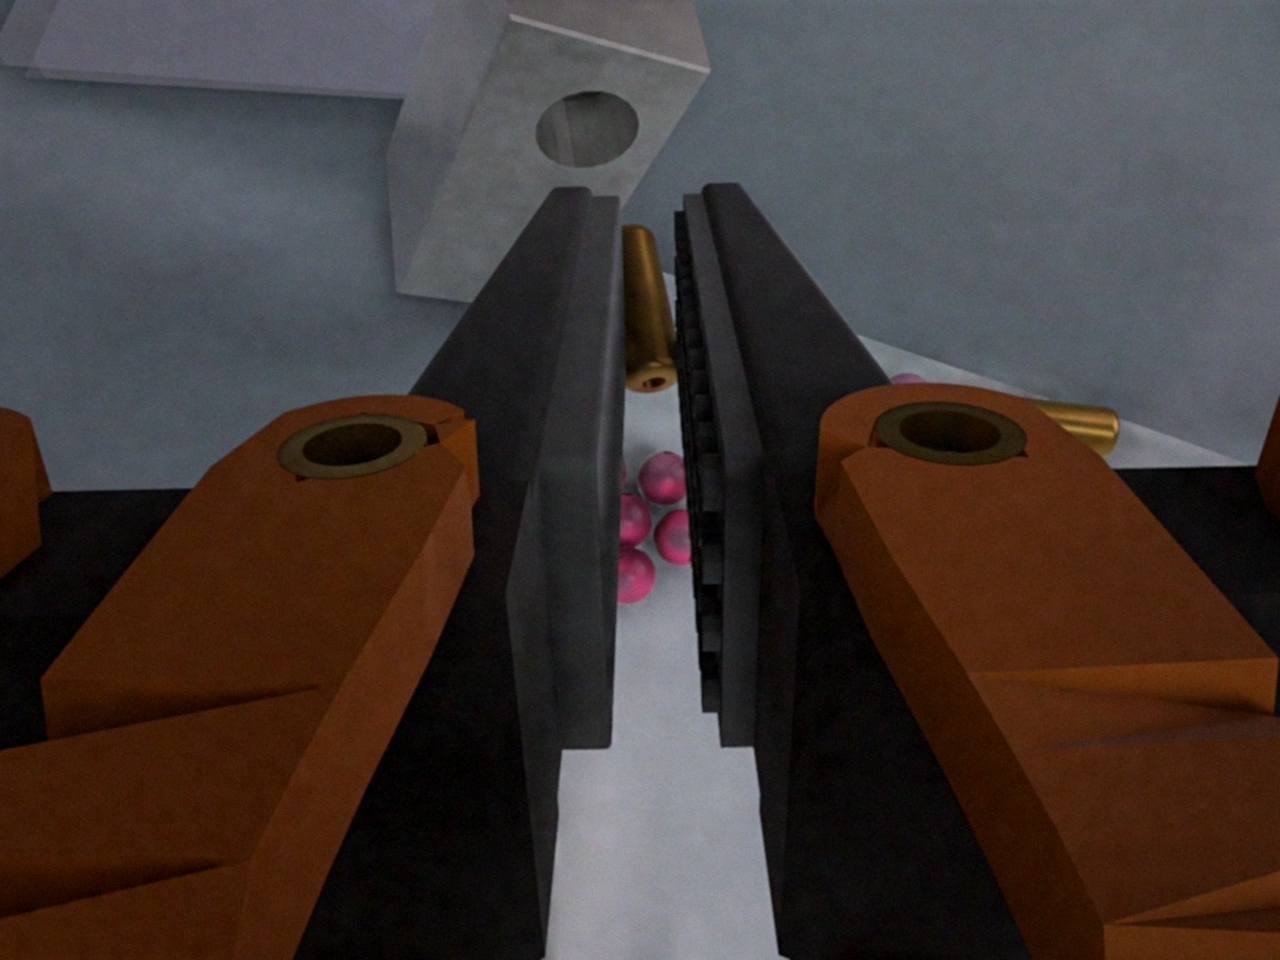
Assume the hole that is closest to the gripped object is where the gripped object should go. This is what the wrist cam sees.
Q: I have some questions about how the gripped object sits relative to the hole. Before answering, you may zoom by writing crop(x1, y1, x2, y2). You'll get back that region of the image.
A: crop(360, 20, 780, 440)
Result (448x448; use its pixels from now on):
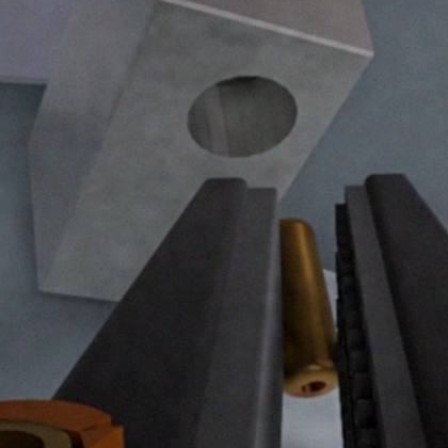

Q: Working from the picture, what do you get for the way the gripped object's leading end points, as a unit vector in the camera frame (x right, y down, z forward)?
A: [-0.18, -0.93, 0.33]

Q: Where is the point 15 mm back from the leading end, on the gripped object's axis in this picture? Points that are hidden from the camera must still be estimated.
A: (306, 349)

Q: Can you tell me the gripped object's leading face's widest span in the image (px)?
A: 65 px

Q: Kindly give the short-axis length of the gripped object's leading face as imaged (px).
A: 36 px

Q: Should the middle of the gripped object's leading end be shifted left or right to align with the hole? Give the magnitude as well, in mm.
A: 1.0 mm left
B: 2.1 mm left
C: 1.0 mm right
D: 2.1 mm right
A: B

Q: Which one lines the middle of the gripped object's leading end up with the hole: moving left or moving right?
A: left

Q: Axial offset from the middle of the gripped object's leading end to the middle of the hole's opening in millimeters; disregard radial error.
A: 15.6 mm

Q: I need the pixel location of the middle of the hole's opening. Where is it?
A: (242, 118)

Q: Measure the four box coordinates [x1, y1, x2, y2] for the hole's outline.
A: [187, 75, 297, 157]

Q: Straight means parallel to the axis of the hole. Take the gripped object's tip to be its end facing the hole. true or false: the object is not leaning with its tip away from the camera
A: true

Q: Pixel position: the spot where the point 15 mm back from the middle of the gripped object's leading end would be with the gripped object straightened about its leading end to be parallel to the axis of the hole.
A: (303, 345)

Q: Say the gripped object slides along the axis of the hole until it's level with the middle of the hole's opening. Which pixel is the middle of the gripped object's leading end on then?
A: (262, 127)

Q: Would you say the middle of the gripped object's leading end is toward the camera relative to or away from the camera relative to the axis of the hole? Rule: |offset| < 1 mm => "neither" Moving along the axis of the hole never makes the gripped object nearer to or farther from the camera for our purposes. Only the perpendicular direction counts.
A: away

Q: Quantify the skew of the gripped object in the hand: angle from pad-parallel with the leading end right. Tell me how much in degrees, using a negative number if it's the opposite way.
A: -9
